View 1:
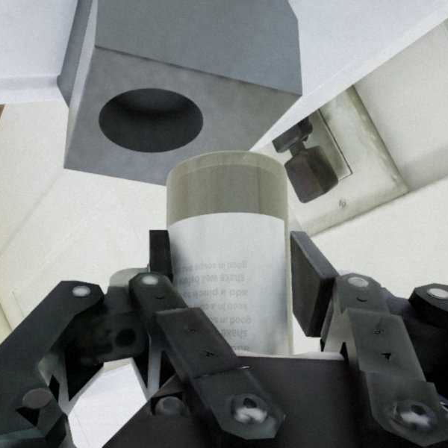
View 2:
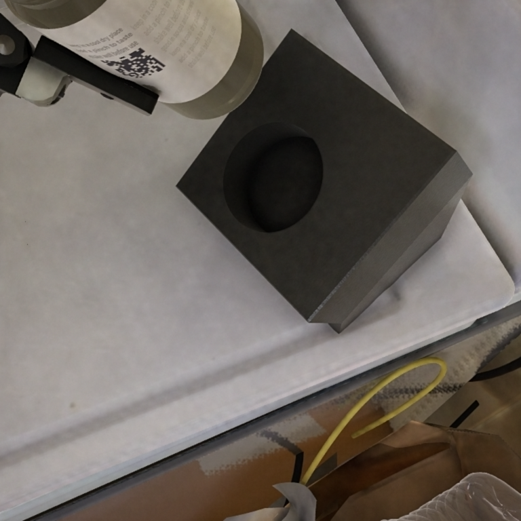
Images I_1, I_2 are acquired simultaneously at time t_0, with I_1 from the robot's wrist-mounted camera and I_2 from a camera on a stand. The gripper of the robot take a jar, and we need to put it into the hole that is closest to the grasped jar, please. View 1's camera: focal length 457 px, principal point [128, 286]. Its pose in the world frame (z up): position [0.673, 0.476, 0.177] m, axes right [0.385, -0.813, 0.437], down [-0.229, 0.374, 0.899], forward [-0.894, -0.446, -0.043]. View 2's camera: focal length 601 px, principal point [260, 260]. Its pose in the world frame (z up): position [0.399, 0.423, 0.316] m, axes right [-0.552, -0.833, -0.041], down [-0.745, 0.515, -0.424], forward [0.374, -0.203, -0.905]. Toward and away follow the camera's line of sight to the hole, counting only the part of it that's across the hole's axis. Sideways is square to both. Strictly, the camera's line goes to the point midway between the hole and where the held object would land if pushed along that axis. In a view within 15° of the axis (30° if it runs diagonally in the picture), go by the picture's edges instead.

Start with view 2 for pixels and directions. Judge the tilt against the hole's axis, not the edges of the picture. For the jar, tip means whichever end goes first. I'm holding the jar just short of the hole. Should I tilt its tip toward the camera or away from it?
Toward the camera.
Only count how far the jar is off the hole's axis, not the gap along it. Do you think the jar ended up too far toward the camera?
No
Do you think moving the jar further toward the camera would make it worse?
No
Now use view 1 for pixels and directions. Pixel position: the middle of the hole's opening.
[150, 124]
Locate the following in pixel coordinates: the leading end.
[225, 174]
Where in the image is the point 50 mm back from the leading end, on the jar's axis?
[226, 309]
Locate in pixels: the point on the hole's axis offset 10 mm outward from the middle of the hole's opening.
[149, 144]
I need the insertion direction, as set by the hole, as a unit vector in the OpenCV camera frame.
[0.05, -0.96, 0.27]
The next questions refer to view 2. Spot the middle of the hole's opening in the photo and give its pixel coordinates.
[270, 177]
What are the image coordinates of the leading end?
[211, 63]
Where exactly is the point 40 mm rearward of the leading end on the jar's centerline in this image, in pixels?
[152, 14]
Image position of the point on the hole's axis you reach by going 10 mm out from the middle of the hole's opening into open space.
[259, 171]
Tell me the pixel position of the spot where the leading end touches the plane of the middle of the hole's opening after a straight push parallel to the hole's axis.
[257, 96]
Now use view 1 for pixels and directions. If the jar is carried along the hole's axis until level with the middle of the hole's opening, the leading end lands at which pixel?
[224, 92]
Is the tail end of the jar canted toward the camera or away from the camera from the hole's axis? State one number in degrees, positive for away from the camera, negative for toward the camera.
+6
